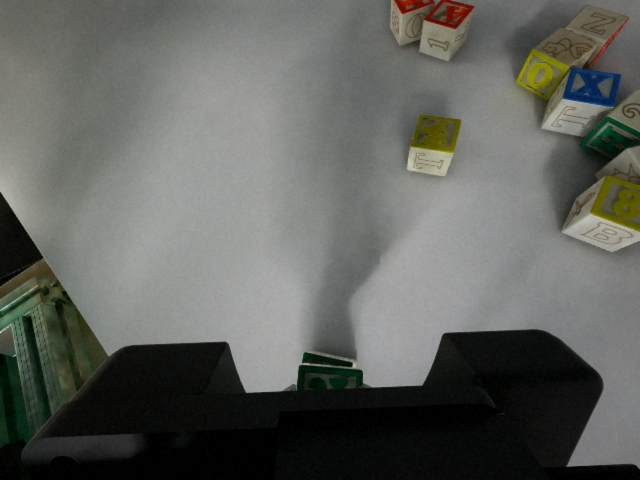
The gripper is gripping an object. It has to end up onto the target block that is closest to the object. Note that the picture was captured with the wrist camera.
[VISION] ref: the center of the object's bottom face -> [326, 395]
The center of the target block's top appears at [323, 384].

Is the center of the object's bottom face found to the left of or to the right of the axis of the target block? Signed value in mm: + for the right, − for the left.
3
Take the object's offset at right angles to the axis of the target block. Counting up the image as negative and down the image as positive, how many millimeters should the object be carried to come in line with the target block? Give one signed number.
-5 mm
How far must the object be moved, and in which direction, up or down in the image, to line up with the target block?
5 mm up
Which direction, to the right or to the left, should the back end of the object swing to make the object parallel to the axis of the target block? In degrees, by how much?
Left, 11 degrees
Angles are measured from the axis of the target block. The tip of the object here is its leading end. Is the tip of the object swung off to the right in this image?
No.
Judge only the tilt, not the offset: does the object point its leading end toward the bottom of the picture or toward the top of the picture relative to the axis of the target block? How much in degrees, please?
Down, 1 degree
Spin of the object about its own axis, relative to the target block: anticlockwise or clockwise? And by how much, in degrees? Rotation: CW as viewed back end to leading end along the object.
Anticlockwise, 6 degrees
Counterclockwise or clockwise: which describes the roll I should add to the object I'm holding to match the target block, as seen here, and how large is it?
Clockwise, 6°.
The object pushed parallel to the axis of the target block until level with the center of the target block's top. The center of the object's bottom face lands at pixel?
[328, 393]
